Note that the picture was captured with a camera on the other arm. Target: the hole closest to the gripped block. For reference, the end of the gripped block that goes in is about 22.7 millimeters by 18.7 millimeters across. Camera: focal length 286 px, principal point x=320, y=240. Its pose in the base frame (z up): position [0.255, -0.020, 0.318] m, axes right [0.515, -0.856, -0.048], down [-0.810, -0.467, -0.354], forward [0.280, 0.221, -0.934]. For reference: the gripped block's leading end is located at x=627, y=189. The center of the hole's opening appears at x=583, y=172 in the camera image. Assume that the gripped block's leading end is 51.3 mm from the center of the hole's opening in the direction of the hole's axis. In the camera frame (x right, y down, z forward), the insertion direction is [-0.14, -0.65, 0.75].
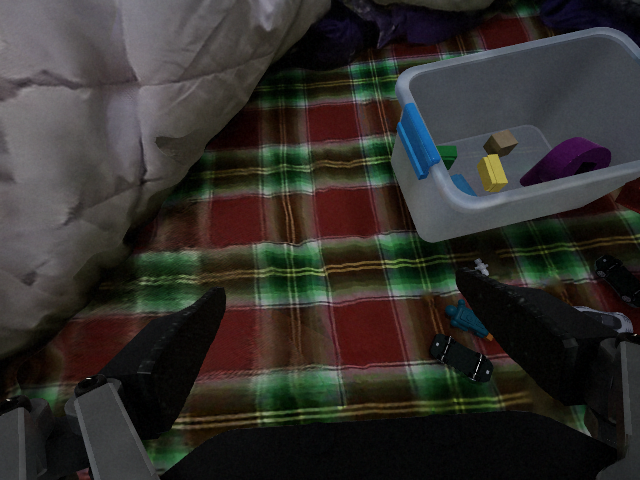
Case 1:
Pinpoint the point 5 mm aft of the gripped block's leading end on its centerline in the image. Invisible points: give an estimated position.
x=633, y=192
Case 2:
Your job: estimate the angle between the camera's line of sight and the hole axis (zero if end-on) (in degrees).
56 degrees
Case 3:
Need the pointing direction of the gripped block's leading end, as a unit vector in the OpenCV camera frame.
[-0.27, -0.60, 0.75]
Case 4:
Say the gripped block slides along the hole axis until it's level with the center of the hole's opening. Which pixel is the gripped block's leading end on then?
x=585, y=166
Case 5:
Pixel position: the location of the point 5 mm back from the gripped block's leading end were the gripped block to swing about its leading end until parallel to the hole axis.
x=632, y=192
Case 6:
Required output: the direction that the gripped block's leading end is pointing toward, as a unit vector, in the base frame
[0.56, 0.68, -0.48]
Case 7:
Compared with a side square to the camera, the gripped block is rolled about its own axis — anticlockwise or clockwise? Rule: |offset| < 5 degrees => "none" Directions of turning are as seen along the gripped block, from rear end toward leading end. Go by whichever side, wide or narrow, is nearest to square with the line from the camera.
anticlockwise
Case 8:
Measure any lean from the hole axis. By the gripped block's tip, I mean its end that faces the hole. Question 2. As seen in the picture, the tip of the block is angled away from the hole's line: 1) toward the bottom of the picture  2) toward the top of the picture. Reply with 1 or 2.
1
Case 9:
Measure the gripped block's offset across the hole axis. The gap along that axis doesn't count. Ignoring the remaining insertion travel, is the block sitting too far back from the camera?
No.
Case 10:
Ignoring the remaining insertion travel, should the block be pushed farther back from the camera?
Yes.
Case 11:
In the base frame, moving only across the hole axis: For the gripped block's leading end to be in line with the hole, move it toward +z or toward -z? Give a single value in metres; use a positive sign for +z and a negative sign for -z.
-0.0068
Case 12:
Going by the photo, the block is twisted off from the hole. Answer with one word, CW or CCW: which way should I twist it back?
CW
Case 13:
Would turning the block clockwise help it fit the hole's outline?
Yes.
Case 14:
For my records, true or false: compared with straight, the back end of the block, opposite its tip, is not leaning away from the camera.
False
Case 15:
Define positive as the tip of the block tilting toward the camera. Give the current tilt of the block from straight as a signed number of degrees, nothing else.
6
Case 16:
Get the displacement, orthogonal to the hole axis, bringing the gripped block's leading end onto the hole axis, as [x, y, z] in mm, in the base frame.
[-1.8, -3.4, -6.8]
